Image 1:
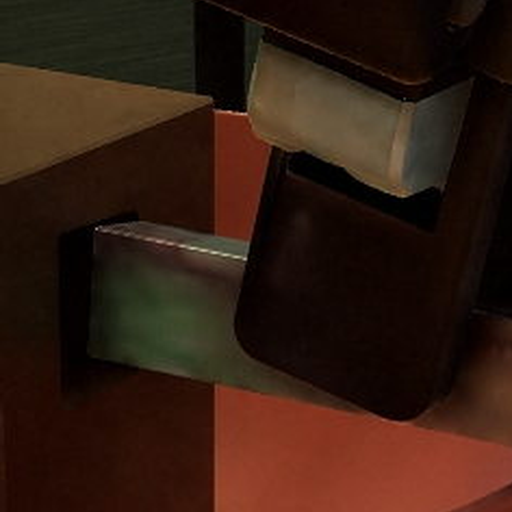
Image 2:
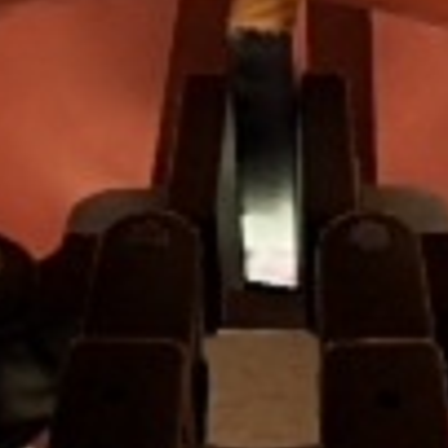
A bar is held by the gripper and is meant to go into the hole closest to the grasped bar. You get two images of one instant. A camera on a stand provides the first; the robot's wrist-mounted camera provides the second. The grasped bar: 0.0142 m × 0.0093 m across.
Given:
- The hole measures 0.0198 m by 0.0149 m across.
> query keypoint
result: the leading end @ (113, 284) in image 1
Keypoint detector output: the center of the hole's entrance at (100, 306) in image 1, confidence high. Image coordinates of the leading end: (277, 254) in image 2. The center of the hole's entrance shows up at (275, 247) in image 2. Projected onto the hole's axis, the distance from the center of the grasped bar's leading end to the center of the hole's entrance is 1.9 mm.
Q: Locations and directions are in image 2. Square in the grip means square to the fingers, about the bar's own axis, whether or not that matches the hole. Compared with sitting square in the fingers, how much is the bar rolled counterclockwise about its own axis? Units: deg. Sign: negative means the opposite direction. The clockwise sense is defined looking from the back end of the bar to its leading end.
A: -8
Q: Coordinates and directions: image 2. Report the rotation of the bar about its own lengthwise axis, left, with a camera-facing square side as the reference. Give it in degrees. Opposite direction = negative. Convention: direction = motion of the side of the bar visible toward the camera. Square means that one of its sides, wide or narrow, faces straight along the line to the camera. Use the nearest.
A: 10
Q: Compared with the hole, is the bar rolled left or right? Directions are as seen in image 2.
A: left
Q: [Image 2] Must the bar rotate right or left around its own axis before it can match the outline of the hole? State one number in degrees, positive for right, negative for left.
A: 6
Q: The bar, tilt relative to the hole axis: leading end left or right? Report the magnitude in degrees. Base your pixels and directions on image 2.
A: 1° left
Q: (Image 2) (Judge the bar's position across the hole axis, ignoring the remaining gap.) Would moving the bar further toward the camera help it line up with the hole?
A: No
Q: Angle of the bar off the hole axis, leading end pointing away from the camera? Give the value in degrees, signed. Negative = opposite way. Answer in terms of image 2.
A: -1
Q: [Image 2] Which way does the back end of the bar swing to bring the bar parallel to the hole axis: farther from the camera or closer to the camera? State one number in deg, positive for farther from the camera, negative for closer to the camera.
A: -1
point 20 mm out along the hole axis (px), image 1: (266, 338)
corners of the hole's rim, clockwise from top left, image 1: (57, 236), (138, 200), (140, 371), (61, 415)
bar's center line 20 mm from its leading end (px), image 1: (279, 320)
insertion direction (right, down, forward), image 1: [-0.93, -0.17, 0.31]
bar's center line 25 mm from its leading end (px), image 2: (273, 157)
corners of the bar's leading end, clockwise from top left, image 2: (256, 220), (310, 225), (298, 289), (243, 283)
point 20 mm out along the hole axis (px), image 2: (270, 173)
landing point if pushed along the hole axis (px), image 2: (277, 260)
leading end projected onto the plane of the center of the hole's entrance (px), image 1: (97, 281)
